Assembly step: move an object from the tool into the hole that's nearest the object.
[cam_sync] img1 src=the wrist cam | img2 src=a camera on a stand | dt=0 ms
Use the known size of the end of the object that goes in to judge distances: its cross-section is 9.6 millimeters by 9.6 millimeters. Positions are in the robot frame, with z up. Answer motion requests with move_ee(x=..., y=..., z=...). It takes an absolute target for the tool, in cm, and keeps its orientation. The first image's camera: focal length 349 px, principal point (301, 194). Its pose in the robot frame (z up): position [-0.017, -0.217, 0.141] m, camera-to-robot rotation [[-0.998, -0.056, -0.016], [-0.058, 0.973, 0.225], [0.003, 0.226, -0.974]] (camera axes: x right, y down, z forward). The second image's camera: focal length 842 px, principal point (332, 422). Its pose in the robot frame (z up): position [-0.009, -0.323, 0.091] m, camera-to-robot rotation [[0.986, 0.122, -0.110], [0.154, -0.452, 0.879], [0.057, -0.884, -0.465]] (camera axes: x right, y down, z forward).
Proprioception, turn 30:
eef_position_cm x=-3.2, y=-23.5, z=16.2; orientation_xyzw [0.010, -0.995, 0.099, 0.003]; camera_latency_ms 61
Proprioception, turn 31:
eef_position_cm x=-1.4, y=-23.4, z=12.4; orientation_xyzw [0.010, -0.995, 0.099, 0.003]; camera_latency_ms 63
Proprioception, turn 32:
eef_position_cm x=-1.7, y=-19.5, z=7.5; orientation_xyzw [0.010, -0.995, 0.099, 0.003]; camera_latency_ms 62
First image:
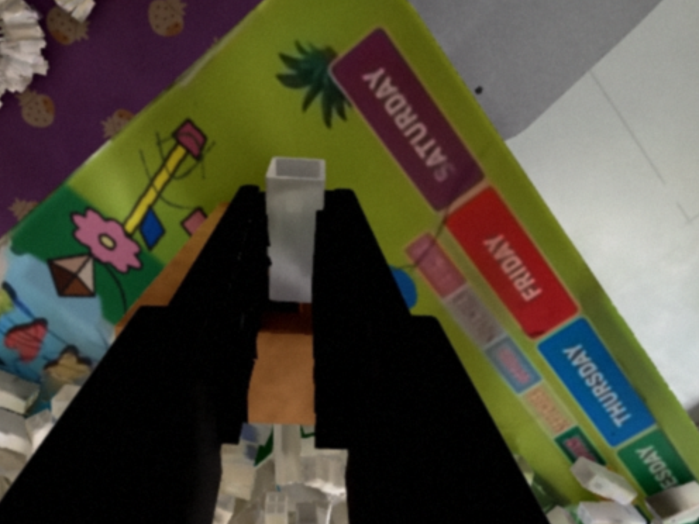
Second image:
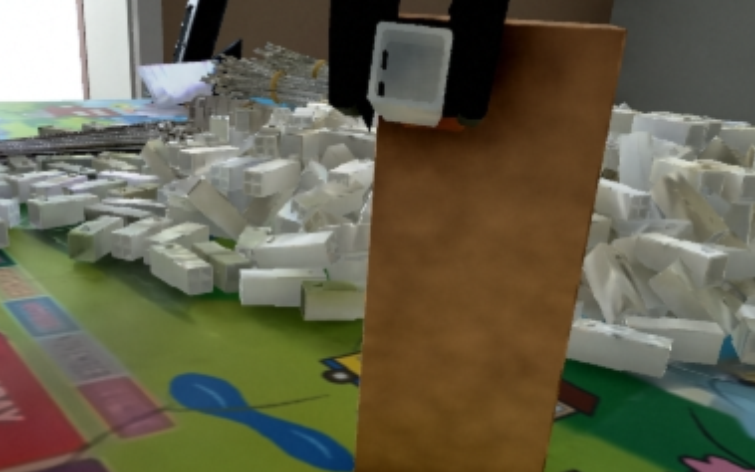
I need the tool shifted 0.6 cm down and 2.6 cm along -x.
move_ee(x=-4.3, y=-19.5, z=6.9)

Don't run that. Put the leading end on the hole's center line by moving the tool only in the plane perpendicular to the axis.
move_ee(x=-1.4, y=-19.5, z=7.5)
